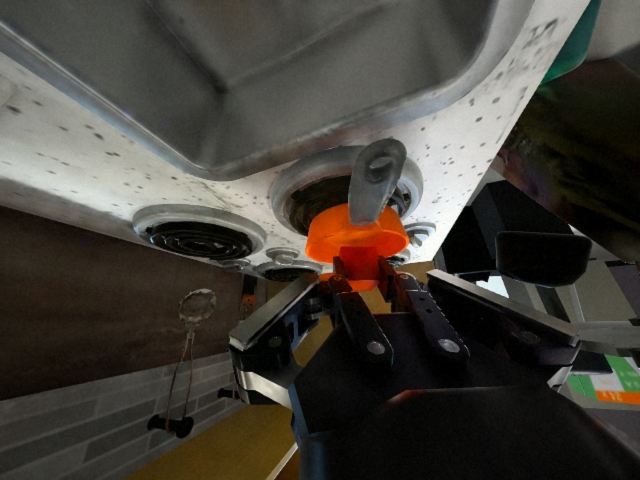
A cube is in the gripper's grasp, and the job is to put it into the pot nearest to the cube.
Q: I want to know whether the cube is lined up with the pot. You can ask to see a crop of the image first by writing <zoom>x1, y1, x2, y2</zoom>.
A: <zoom>290, 180, 460, 350</zoom>
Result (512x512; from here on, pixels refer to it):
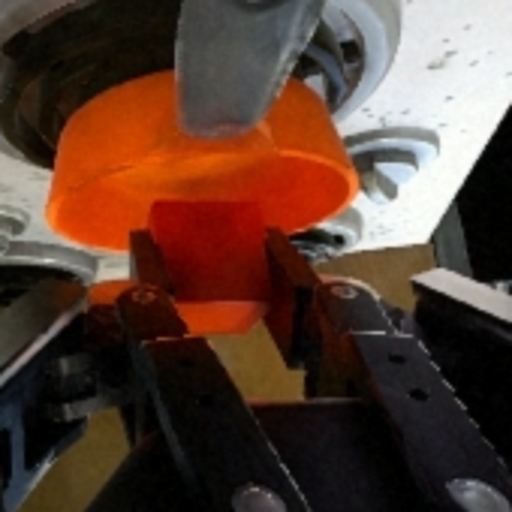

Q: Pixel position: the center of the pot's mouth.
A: (197, 213)

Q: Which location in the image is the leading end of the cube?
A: (196, 222)

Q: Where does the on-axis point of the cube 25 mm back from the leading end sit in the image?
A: (206, 305)

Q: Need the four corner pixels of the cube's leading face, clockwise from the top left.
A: (152, 198), (261, 199), (234, 243), (139, 242)

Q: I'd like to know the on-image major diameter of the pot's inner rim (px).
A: 295 px

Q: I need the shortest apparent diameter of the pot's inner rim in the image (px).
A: 92 px

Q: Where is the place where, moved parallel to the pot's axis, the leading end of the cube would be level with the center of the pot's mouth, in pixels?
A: (195, 213)

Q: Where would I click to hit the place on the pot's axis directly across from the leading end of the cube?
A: (198, 222)

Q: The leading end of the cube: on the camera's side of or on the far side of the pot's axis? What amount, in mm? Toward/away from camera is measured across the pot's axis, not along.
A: Hard to tell from this view: somewhere between 4.0 mm to the camera's side and 8.0 mm to the far side. I'd look again from closer, or from another side.

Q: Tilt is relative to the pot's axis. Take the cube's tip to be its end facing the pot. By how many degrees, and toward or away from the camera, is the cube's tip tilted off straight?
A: 8.3 degrees, away from the camera.

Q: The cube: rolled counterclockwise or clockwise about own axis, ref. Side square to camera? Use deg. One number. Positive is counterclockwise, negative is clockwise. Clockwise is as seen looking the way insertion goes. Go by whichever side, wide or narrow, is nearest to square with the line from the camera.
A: -14.0

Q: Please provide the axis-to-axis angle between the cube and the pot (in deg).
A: 8.3 deg
